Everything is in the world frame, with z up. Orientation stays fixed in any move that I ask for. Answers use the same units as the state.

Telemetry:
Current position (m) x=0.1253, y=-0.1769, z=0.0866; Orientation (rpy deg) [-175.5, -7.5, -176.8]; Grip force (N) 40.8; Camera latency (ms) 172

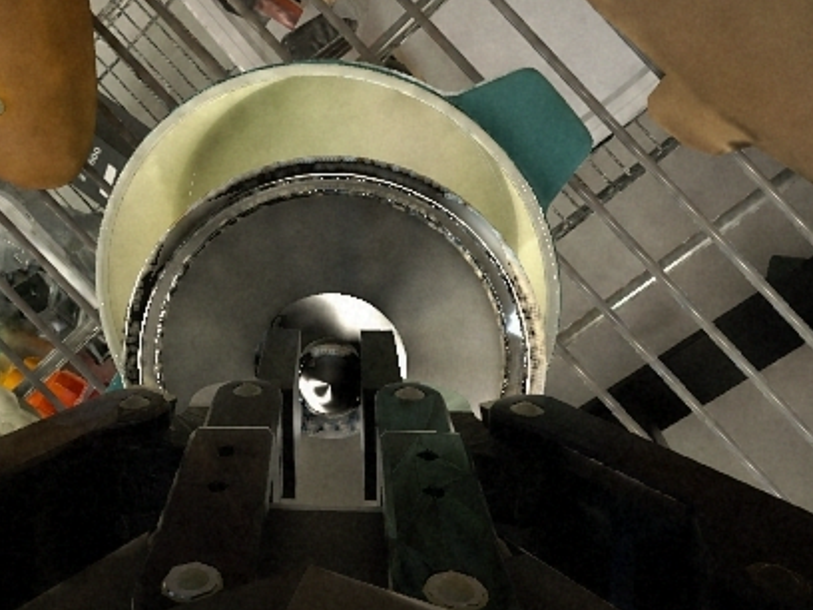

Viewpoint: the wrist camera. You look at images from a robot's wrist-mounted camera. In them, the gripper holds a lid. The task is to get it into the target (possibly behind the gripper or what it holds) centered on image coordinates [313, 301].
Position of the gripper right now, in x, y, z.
x=0.1253, y=-0.1769, z=0.0866
